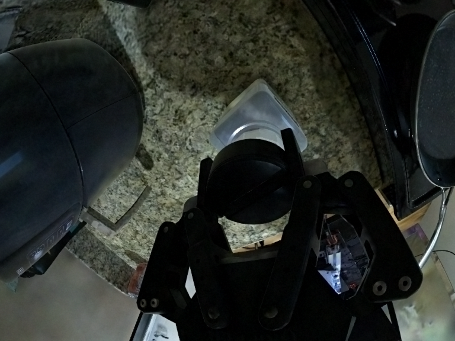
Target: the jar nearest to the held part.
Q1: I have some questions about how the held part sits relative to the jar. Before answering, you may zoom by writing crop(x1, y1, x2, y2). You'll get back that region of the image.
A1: crop(180, 90, 310, 220)
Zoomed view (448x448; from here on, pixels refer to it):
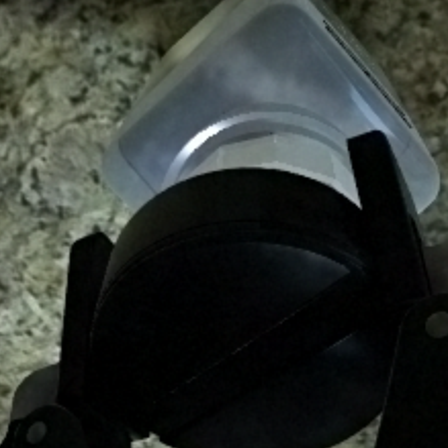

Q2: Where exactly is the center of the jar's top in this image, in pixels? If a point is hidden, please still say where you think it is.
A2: (271, 266)

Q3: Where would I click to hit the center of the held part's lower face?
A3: (250, 291)

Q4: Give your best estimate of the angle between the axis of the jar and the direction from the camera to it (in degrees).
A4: 30°

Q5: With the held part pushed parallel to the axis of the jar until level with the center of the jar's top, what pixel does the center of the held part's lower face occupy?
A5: (253, 246)

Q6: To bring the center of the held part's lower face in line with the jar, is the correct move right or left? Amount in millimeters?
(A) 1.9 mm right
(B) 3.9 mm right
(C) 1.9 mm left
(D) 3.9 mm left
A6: B

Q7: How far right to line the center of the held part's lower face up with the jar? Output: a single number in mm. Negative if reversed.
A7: 3.9

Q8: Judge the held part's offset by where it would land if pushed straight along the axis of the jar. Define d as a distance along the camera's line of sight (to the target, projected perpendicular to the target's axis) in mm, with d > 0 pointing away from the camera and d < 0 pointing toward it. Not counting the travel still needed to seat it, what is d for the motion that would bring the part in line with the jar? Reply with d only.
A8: 4.7

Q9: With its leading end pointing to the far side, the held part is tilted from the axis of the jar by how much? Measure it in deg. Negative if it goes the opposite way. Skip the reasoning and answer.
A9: -7

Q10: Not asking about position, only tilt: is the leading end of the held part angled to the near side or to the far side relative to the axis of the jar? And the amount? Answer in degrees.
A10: Near side, 7°
